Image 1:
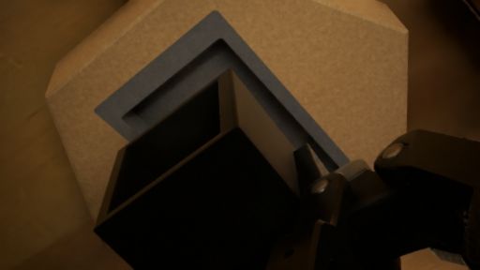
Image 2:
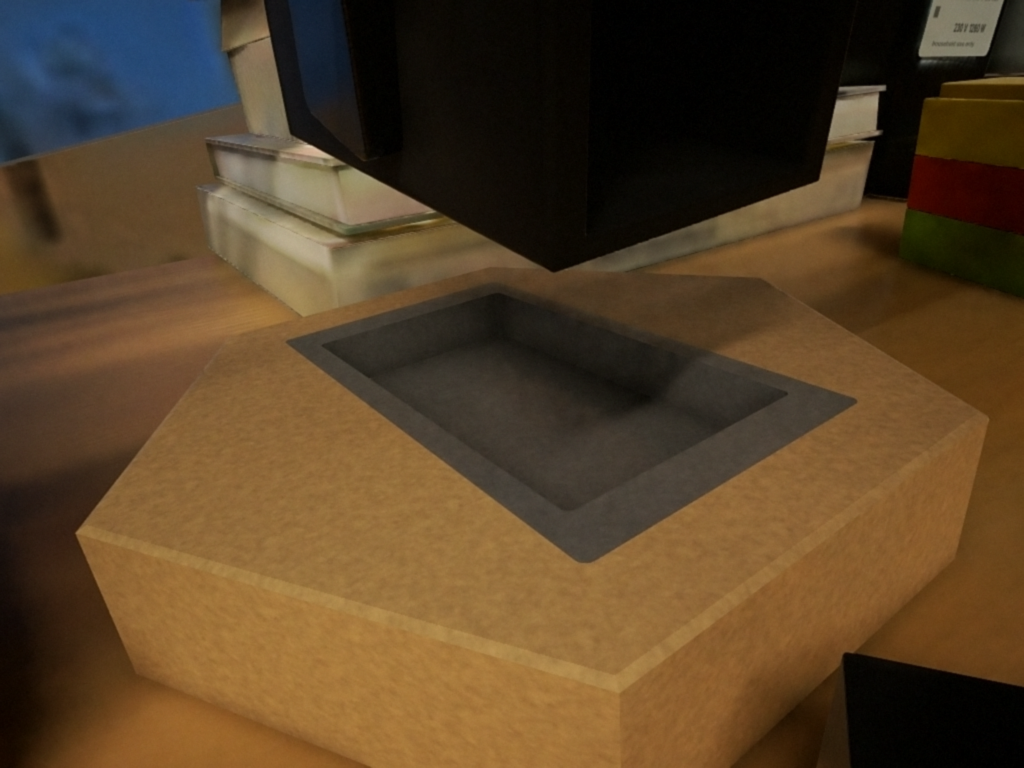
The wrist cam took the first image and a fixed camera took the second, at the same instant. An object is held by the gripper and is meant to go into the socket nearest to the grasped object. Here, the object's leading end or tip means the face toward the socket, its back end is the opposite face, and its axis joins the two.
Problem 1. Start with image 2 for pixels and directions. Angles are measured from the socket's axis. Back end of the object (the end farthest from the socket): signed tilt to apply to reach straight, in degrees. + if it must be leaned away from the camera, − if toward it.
9°

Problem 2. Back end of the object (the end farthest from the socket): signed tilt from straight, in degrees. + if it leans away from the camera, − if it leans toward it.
-9°

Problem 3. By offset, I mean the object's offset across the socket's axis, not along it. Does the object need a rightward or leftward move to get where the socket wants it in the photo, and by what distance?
Leftward, 1 mm

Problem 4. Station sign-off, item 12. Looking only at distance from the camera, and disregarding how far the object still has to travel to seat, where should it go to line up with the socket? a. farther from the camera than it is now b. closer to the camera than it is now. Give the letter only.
a
